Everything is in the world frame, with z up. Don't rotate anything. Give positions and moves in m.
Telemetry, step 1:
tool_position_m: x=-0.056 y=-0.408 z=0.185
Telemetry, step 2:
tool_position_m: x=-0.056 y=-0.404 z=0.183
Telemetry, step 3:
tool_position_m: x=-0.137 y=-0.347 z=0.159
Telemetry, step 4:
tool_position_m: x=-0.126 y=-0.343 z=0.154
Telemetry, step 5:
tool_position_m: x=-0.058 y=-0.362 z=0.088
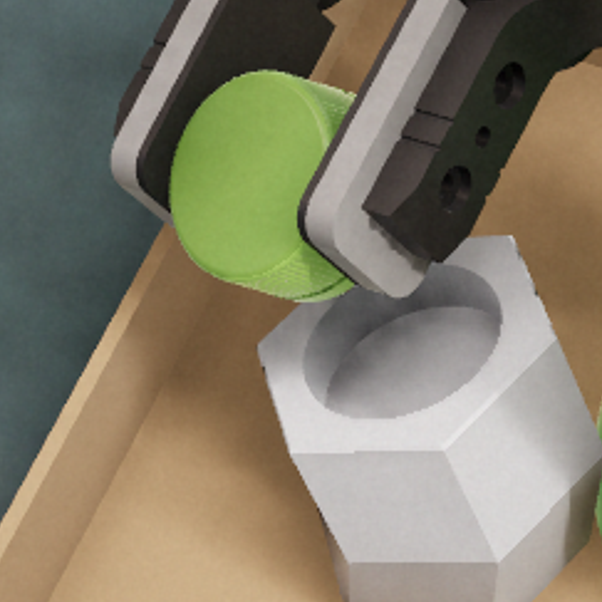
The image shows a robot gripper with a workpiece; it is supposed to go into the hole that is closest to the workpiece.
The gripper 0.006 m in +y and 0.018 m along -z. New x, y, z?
x=-0.058 y=-0.356 z=0.070
